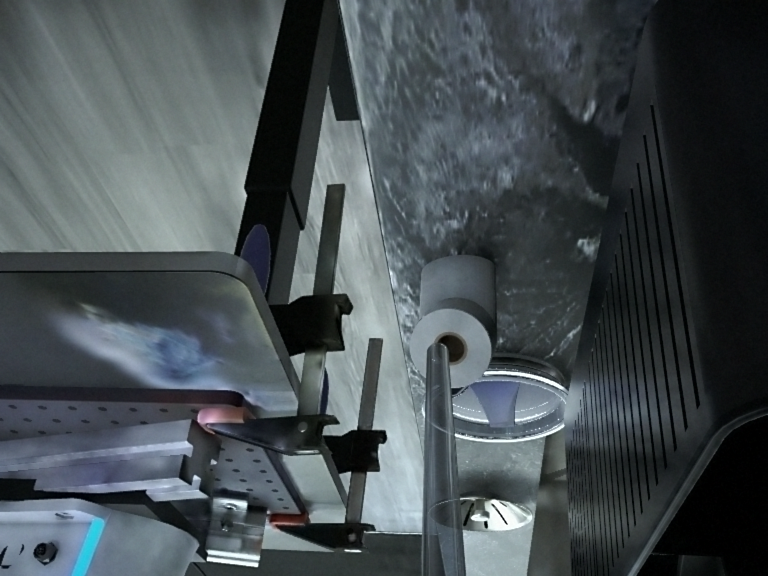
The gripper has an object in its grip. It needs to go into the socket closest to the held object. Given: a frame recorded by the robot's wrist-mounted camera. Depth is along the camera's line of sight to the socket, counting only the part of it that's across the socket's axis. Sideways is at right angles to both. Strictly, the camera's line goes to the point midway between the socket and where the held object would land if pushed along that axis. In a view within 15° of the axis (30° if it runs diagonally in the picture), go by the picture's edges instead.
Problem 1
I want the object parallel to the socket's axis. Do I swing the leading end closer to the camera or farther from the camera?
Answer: closer
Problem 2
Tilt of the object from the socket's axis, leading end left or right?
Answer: left
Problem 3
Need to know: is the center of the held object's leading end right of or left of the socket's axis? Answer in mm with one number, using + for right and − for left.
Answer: -4
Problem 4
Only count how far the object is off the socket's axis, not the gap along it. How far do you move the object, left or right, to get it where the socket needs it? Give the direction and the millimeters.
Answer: 4 mm right
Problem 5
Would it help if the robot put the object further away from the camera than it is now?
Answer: No
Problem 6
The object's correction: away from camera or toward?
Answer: Toward the camera.
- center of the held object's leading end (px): (437, 353)
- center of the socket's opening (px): (450, 348)
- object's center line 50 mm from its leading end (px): (438, 389)
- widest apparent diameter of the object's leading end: 22 px
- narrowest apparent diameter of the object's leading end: 21 px
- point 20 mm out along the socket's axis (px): (441, 363)
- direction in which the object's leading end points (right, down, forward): [0.06, -0.18, 0.98]
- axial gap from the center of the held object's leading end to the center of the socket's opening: 7 mm
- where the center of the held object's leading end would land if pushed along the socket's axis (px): (440, 348)
